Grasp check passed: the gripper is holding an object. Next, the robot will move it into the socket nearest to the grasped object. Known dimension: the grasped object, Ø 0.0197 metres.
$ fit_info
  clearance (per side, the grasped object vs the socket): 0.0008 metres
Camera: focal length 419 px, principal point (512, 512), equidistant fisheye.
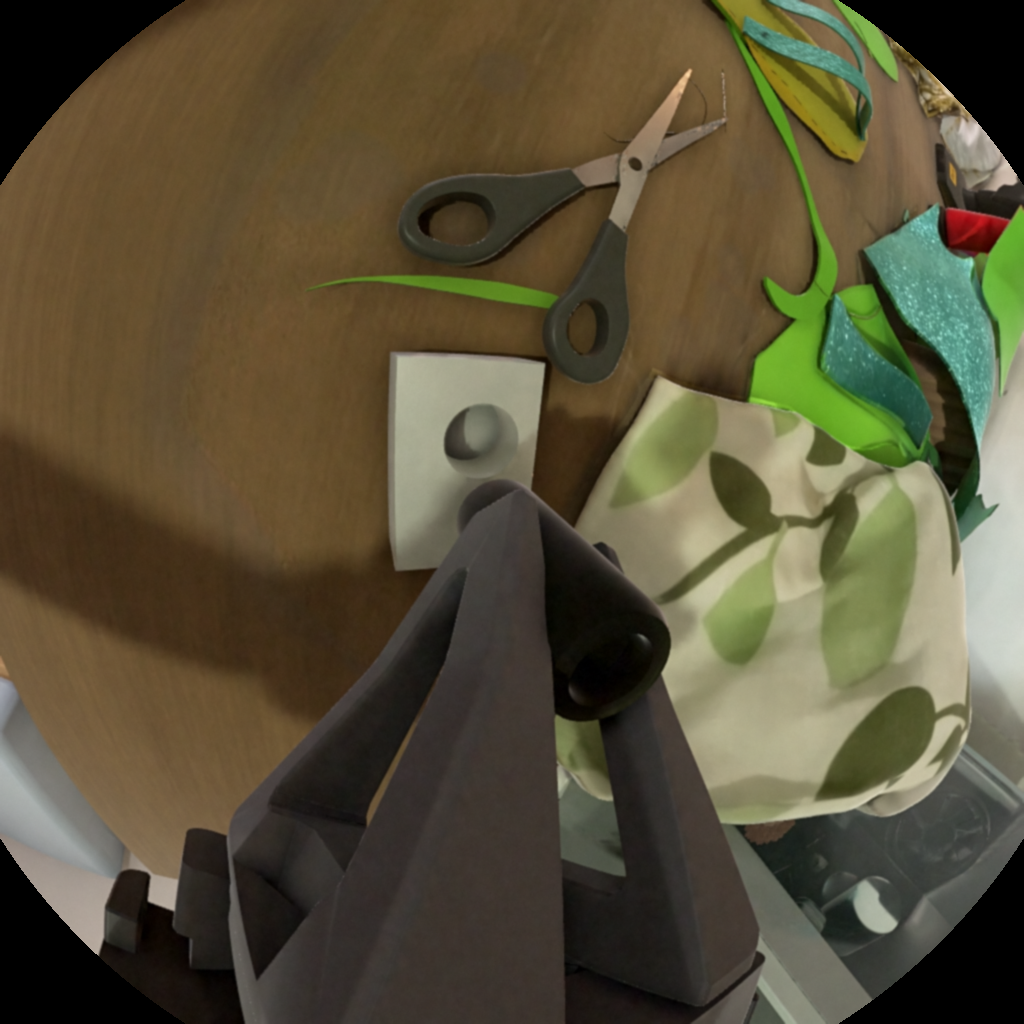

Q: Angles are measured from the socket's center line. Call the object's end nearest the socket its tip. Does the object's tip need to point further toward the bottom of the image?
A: No
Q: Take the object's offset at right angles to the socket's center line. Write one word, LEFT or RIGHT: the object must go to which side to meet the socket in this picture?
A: RIGHT
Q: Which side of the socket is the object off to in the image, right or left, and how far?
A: Left, 3.4 mm
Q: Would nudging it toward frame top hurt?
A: No
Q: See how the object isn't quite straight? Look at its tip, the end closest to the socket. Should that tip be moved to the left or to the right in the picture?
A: Left
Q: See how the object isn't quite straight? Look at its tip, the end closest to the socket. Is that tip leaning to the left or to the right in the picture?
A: Right
